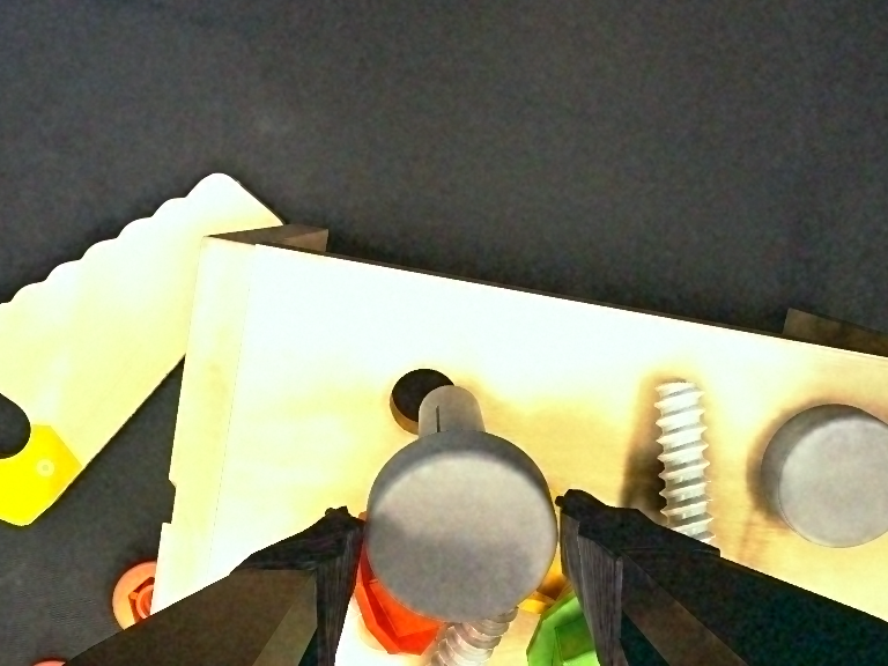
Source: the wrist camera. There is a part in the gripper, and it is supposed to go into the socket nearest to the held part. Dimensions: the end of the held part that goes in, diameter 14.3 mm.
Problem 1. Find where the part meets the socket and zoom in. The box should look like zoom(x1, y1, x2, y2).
zoom(330, 320, 560, 550)
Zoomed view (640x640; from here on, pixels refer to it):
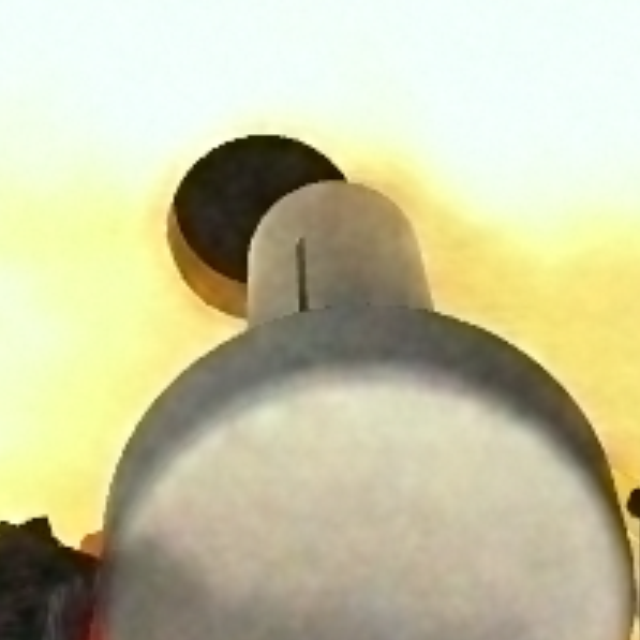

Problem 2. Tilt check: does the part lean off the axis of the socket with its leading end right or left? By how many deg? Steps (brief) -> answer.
Leading end at (334, 259)
50 mm back along its center line: (365, 578)
If it were straight, that would be at (359, 468)
The difference has a component of 6.8 px right
At about 16.34 px/mm, that's 6.8 / 16.34 = 0.4 mm
Its rear end leans asin(0.4 / 50) = 0° that way
Answer: 0°

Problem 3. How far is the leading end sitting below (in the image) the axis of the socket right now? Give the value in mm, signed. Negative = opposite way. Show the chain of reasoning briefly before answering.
Leading end at (334, 259), socket at (264, 228)
Gap along the axis ≈ 6.1 mm
Pushed straight in, it lands at (332, 241)
Its miss has a component of 12.7 px toward the bottom of the picture
Scale that way ≈ 11.58 px/mm
Offset = 12.7 / 11.58 = 1.1 mm
Answer: 1.1

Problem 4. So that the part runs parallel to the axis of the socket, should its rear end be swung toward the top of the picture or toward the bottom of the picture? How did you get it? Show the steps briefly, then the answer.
Leading end at (334, 259)
50 mm back along its center line: (365, 578)
If it were straight, that would be at (359, 468)
The difference has a component of 112.9 px toward the bottom of the picture
At about 15.59 px/mm, that's 112.9 / 15.59 = 7.2 mm
Its rear end leans asin(7.2 / 50) = 8° that way, so its leading end points toward the top of the picture
Answer: up

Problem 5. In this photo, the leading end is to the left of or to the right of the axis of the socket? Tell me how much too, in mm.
right, 5.7 mm
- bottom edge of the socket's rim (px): (264, 322)
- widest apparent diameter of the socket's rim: 193 px
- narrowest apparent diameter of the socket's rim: 186 px
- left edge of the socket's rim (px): (167, 229)
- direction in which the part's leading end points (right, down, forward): [-0.03, -0.30, 0.95]
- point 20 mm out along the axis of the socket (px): (264, 292)
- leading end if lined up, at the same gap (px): (264, 246)
